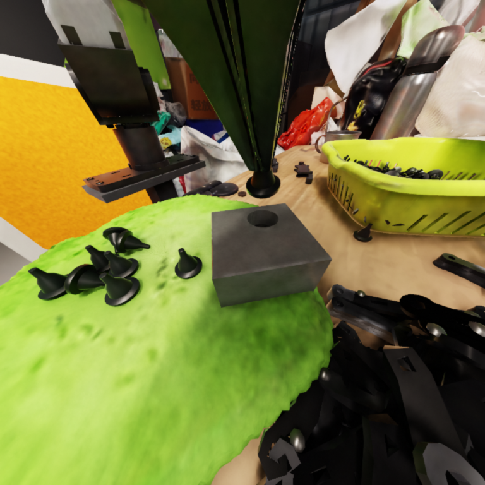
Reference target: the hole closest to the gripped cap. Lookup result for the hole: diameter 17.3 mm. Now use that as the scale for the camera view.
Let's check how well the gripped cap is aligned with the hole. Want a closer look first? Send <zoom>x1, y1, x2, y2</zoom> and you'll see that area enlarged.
<zoom>200, 140, 310, 250</zoom>
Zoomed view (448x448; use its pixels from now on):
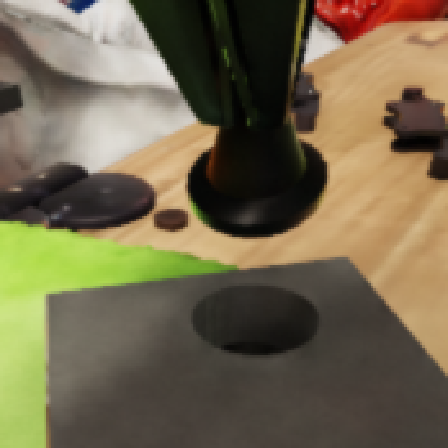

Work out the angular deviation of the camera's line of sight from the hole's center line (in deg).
57°

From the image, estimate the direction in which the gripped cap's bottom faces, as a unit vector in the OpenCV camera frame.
[0.14, 0.51, 0.85]

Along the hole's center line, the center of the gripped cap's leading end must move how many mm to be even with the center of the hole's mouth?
16.9 mm

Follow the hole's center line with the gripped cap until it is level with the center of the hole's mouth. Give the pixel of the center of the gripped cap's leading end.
(249, 319)

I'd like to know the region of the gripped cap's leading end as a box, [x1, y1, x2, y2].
[189, 152, 326, 244]

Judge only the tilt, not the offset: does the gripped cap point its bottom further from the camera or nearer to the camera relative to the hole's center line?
further

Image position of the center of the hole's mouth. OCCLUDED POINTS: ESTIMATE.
(254, 317)

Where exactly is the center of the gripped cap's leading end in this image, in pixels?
(256, 195)

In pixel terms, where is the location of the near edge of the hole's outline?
(252, 355)

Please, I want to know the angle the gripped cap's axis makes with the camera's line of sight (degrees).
51°

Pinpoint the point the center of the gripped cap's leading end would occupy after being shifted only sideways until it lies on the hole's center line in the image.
(262, 193)
